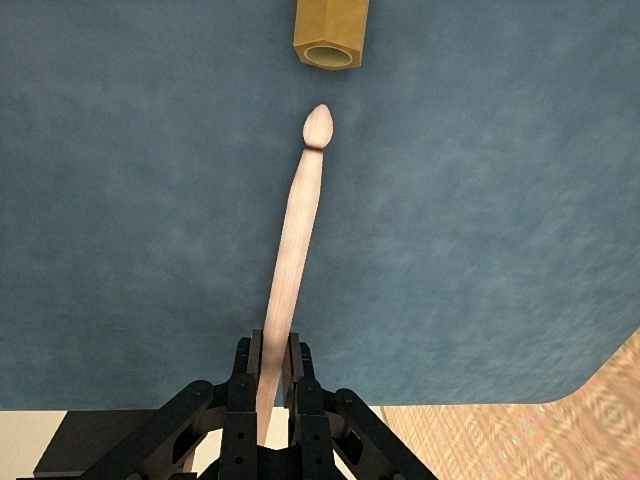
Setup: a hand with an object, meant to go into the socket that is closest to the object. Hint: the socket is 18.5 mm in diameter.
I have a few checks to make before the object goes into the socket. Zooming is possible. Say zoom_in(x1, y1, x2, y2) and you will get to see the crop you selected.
zoom_in(200, 0, 430, 230)
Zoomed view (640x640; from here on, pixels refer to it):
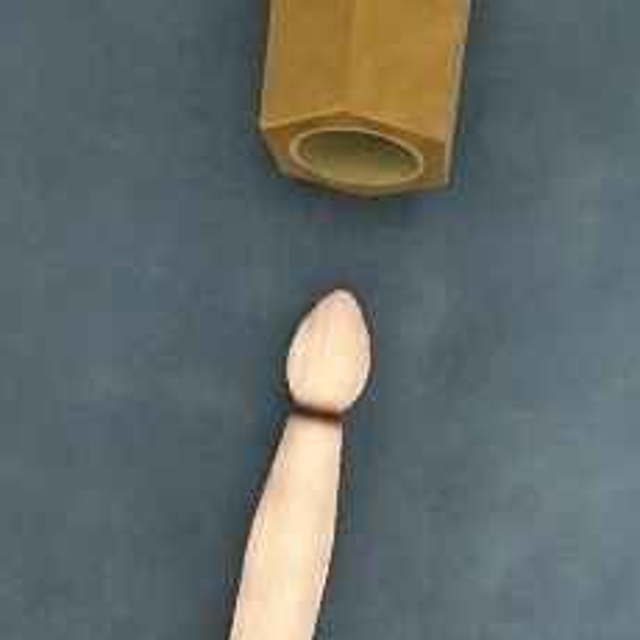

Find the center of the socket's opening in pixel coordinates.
(357, 158)

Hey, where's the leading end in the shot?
(343, 289)

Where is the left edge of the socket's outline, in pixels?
(295, 149)

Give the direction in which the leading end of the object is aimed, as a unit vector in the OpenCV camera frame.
[0.21, -0.92, -0.33]

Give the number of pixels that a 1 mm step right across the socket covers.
6.6

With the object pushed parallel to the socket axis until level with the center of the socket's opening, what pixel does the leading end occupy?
(356, 177)

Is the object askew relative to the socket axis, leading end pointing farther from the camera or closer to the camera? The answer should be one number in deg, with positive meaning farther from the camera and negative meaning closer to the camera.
-10

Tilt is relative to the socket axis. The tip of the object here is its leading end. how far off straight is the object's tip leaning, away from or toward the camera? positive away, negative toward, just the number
-10°

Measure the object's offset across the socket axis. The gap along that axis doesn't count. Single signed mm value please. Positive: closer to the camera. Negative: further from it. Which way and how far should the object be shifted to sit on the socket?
7.6

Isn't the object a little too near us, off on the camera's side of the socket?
No

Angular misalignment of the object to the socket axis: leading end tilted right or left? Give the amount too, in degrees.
5 deg right

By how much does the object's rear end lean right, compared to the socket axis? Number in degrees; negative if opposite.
-5
